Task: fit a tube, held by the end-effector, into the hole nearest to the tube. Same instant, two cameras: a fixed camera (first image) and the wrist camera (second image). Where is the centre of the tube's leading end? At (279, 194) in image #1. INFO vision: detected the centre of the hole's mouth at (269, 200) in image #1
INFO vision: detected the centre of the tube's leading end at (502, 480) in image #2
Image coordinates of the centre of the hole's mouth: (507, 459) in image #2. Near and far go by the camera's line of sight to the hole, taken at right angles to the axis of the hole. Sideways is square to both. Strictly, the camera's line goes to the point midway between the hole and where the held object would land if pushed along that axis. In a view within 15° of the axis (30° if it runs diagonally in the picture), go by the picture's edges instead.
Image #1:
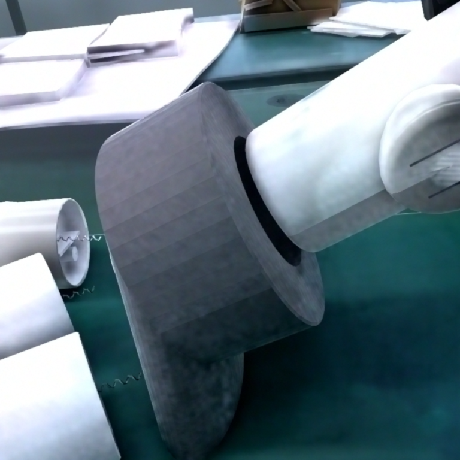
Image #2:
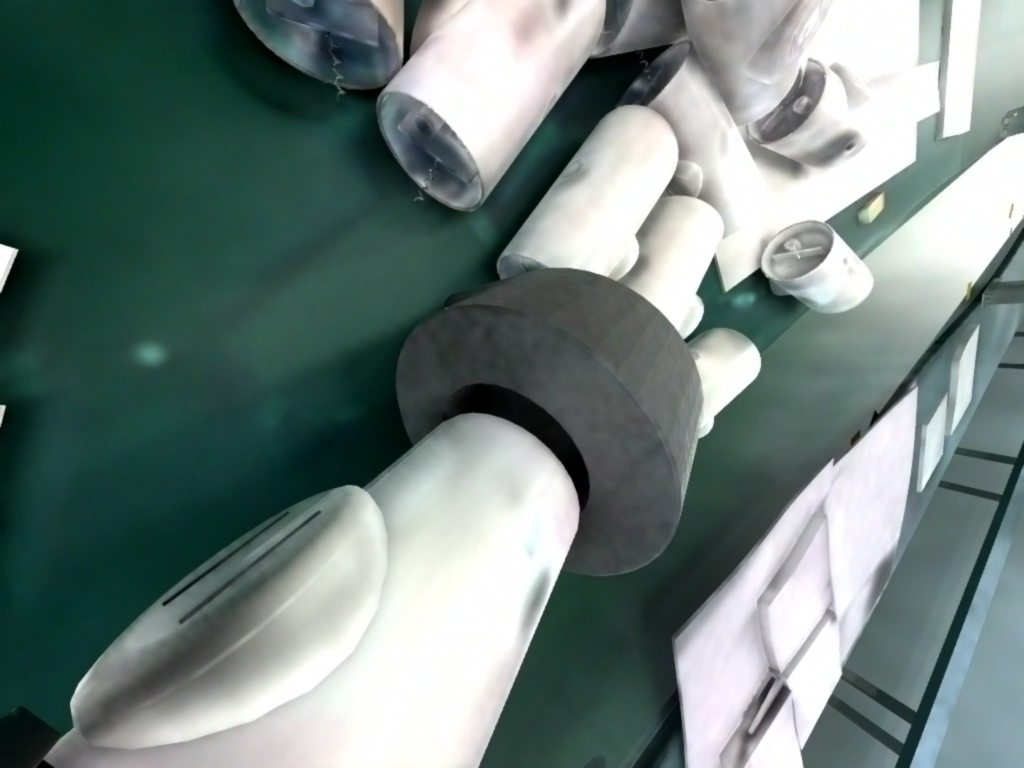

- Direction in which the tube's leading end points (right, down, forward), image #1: [-0.81, 0.44, 0.38]
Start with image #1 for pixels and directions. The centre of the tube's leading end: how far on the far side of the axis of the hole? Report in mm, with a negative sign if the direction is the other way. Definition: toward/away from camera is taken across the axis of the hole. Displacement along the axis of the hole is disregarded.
5.8
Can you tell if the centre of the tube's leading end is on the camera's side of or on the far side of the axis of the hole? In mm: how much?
5.8 mm to the far side
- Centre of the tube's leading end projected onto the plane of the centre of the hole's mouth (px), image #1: (272, 197)
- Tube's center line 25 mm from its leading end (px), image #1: (347, 156)
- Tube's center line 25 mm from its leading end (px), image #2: (445, 556)
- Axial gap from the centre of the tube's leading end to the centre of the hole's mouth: 2.6 mm
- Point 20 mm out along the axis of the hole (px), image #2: (459, 514)
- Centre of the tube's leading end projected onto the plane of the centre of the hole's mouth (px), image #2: (507, 474)
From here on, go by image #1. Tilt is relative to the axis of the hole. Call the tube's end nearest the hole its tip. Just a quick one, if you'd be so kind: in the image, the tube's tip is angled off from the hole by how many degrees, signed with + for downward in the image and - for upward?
+4°
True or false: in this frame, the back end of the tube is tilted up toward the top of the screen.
True
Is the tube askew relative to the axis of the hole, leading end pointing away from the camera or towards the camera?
Away
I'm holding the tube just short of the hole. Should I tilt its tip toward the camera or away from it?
Toward the camera.
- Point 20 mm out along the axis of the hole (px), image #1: (326, 173)
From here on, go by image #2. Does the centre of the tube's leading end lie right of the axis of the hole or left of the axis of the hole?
Right
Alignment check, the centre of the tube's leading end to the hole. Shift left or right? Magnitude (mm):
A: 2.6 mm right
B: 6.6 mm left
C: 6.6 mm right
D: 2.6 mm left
D
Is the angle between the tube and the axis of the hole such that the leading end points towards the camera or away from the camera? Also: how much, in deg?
5 degrees away
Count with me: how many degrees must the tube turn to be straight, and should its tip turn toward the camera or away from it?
5 degrees, toward the camera.
